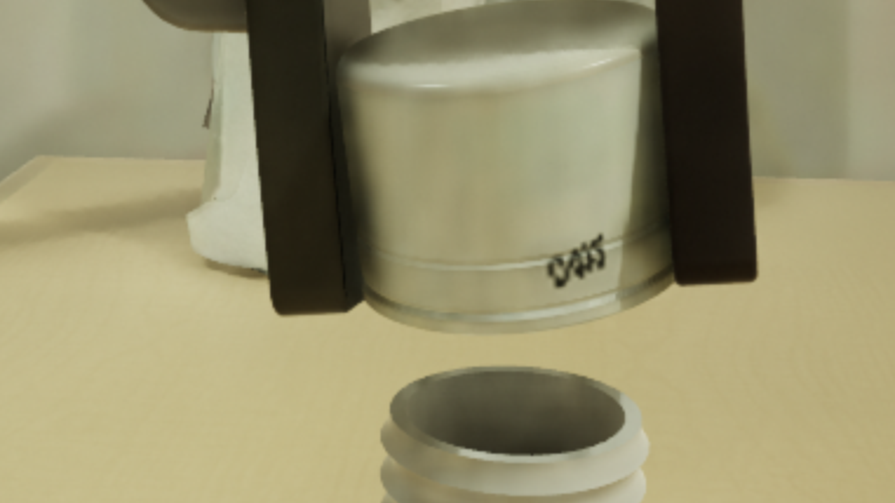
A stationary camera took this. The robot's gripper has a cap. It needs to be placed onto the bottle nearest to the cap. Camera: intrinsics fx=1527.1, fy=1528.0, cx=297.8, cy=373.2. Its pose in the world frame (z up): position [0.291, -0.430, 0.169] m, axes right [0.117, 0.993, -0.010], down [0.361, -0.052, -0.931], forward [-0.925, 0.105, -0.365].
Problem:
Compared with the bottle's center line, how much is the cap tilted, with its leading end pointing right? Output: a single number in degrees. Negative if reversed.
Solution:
8
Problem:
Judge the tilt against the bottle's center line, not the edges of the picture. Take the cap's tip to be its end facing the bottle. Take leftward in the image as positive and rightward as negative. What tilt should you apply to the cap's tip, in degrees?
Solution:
8°
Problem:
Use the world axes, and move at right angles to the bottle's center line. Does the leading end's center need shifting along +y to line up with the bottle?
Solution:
no
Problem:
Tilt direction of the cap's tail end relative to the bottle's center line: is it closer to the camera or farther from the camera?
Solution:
closer
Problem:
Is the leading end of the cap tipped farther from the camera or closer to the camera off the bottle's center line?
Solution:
farther
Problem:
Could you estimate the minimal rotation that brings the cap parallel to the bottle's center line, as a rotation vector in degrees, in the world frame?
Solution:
[-9, -2, 0]
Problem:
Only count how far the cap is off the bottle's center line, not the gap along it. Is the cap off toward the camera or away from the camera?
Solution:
away from the camera
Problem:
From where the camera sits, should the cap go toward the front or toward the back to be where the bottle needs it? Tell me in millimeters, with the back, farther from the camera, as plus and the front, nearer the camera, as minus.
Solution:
-3.3 mm
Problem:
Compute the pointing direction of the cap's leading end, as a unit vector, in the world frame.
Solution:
[-0.04, 0.15, -0.99]
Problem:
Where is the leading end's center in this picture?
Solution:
(521, 269)
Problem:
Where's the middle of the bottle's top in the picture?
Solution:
(514, 410)
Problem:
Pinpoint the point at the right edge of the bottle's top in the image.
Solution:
(643, 416)
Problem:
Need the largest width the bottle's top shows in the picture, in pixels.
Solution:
255
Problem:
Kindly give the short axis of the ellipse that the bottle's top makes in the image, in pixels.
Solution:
97
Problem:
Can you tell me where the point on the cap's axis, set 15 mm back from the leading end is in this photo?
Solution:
(506, 122)
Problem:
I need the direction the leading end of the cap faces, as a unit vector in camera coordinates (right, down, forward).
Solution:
[0.15, 0.90, 0.41]
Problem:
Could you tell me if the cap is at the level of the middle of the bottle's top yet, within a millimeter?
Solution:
no
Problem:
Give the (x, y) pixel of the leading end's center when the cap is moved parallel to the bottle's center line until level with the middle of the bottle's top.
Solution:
(516, 398)
